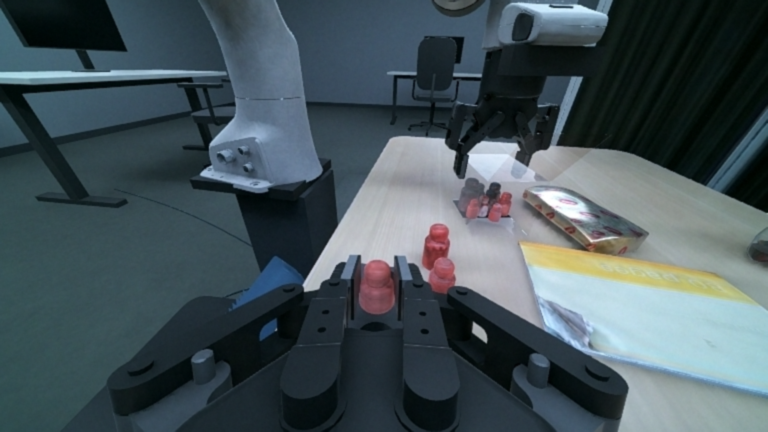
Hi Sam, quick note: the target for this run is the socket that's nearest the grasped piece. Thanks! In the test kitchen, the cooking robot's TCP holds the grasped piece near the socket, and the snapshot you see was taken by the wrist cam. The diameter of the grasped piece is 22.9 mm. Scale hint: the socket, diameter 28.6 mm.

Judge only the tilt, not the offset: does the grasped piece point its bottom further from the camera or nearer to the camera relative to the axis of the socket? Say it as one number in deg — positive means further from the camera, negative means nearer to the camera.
-5
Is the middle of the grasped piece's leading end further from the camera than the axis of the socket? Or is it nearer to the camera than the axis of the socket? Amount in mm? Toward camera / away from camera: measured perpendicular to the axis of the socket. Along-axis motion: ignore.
10.7 mm further
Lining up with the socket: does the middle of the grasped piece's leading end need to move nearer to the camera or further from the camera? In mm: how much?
10.7 mm nearer
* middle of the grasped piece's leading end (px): (376, 300)
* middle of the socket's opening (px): (375, 340)
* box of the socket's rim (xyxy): [354, 321, 396, 362]
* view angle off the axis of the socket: 32 deg
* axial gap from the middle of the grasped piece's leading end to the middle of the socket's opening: 27.0 mm
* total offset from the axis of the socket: 10.7 mm
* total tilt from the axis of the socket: 5 deg
